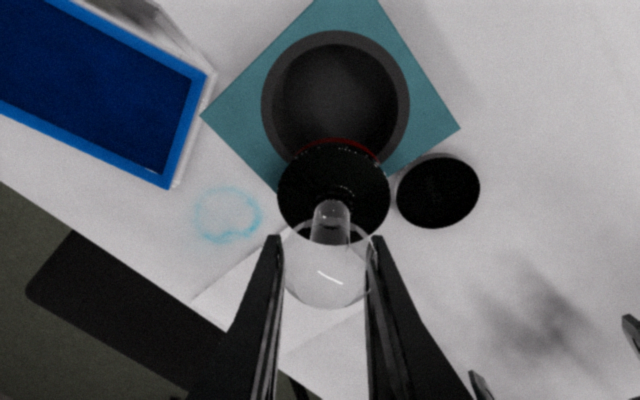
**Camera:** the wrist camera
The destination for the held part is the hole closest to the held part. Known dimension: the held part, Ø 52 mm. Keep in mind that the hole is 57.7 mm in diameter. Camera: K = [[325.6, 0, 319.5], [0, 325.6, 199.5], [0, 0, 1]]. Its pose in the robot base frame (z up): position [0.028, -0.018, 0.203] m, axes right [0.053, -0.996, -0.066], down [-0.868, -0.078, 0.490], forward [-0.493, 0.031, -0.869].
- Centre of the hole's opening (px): [334, 113]
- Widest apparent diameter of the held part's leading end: 99 px
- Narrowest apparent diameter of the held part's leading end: 88 px
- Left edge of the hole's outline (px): [271, 109]
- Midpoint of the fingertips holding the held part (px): [327, 248]
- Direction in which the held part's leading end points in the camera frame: [0.08, -0.50, 0.86]
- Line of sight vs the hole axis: 15°
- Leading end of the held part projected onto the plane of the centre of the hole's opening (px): [334, 181]

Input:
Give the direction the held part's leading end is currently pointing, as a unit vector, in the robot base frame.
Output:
[0.02, -0.01, -1.00]

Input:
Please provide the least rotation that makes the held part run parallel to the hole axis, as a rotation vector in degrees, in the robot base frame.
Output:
[1, 1, 0]

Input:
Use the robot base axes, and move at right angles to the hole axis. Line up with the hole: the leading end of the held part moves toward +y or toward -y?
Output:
+y

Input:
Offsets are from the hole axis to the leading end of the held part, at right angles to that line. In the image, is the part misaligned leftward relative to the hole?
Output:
No

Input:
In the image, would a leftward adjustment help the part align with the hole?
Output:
Yes

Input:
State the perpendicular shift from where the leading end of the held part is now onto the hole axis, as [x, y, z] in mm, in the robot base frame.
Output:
[34.3, 2.8, 0.0]

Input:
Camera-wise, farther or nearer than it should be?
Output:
Farther

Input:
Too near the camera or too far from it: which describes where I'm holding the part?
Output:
Too far from it.

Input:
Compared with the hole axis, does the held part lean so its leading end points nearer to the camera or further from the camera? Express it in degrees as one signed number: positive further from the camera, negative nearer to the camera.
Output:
-1
